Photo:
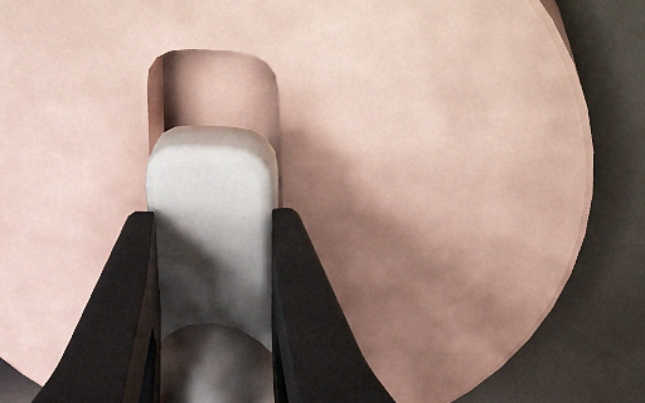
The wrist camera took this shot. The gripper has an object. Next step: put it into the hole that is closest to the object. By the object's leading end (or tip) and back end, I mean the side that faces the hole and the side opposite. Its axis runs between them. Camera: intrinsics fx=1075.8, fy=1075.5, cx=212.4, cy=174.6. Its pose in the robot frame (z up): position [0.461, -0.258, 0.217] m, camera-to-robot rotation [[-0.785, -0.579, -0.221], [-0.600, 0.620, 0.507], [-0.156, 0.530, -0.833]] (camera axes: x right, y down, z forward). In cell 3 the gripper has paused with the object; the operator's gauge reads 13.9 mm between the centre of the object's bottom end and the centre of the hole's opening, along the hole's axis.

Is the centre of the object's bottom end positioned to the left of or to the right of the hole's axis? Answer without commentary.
right
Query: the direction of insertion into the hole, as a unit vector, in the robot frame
[0.00, 0.00, -1.00]
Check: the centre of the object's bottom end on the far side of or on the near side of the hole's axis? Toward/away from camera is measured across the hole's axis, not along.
far side
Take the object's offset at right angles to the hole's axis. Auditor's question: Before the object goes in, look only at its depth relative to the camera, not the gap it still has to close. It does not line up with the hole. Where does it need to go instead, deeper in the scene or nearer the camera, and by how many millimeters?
Nearer the camera, 2.0 mm
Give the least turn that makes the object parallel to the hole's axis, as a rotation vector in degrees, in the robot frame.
[-2, -1, 0]
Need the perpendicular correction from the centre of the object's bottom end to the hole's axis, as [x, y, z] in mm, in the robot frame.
[3.9, -0.4, 0.0]
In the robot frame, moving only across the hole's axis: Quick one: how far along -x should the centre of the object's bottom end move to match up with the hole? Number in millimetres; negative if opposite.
-3.9
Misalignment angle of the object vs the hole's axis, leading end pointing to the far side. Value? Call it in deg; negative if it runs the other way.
2
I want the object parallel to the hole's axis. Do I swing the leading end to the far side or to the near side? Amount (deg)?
near side, 2°
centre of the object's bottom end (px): [220, 265]
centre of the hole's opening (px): [215, 194]
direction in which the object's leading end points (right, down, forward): [0.16, -0.50, 0.85]
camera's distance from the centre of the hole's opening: 16.5 cm
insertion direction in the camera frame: [0.16, -0.53, 0.83]
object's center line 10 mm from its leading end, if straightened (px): [209, 309]
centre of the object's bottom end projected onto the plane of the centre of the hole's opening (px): [234, 210]
